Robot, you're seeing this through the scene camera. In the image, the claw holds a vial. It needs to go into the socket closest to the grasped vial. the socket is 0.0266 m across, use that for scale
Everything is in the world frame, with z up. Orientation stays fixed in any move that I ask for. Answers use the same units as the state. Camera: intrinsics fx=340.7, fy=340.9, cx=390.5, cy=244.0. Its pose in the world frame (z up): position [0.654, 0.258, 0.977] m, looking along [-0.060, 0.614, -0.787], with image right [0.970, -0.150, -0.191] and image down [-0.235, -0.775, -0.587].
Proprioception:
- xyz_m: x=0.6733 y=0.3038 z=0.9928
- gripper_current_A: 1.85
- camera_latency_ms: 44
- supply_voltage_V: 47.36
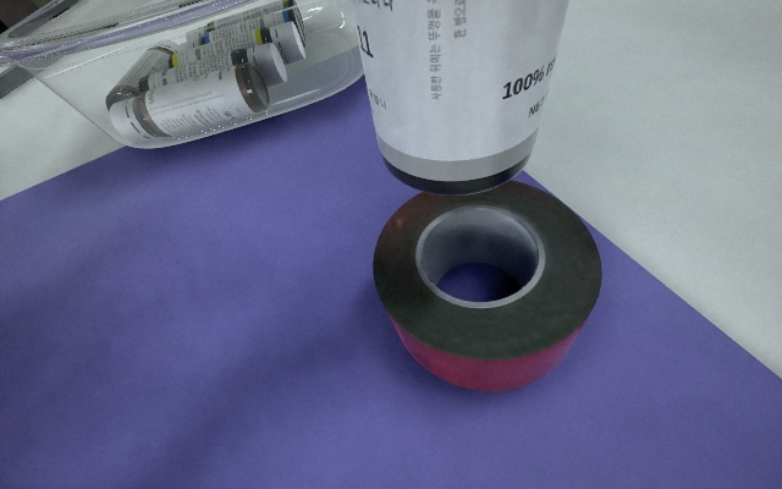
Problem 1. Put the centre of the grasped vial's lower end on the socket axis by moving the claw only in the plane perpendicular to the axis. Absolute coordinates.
x=0.6778 y=0.3055 z=0.9928
